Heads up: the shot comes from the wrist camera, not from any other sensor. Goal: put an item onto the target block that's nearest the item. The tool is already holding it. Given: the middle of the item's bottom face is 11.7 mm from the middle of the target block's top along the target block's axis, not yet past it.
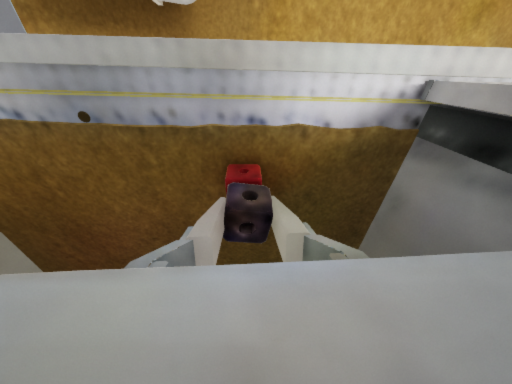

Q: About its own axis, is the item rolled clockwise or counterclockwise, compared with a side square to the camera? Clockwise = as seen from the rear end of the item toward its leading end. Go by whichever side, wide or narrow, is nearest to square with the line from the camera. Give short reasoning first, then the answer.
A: Across its leading end, its midline runs from x=227, y=197 to x=265, y=200
Square to the camera, that would run from x=227, y=199 to x=265, y=198
So it's rolled about 9° clockwise
Answer: Clockwise
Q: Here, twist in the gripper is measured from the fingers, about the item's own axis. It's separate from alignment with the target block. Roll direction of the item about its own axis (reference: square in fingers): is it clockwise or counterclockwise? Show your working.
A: Across its leading end, its midline runs from x=227, y=197 to x=265, y=200
Square in the fingers, that would run from x=227, y=199 to x=265, y=198
So it's rolled about 9° clockwise
Answer: Clockwise
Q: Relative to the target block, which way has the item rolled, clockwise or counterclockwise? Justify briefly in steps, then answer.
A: Across its leading end, its midline runs from x=227, y=197 to x=265, y=200
Matched to the target block, that would run from x=227, y=199 to x=265, y=198
So it's rolled about 8° clockwise
Answer: Clockwise
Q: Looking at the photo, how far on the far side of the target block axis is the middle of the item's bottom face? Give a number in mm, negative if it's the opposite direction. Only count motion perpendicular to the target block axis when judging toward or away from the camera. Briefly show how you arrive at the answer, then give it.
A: Leading end at x=246, y=199, target block at x=243, y=195
Gap along the axis ≈ 11.7 mm
Pushed straight on, it lands at x=246, y=191
Its miss has a component of 3.3 px toward the camera
Scale that way ≈ 0.9 px/mm
Offset = 3.3 / 0.9 = 3.7 mm
Answer: -3.7
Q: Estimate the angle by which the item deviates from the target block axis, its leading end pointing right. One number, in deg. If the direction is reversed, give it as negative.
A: 0
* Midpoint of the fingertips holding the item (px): x=247, y=207
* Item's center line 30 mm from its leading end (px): x=247, y=224
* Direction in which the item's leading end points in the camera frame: [-0.06, -0.58, 0.81]
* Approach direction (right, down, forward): [-0.06, -0.55, 0.83]
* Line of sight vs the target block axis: 34 deg
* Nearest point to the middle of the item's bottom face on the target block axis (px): x=243, y=202
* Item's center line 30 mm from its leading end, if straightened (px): x=247, y=223
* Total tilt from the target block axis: 2 deg
